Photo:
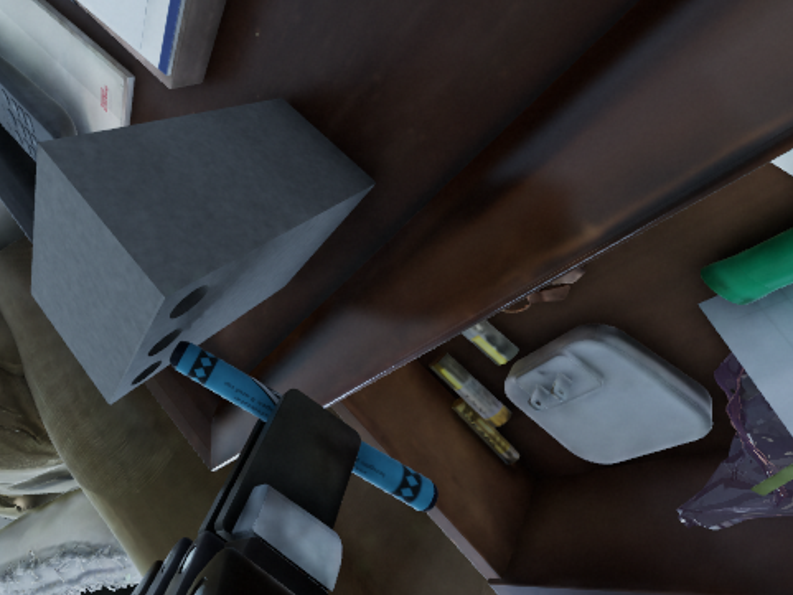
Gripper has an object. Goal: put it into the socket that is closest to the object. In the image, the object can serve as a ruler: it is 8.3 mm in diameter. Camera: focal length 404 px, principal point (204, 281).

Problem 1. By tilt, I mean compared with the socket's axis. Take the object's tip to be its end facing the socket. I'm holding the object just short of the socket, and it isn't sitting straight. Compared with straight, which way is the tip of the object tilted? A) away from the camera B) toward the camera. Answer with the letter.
B
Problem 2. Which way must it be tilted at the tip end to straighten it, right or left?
right
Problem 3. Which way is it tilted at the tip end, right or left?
left
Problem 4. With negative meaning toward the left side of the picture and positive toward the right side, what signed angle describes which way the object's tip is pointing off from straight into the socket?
-21°
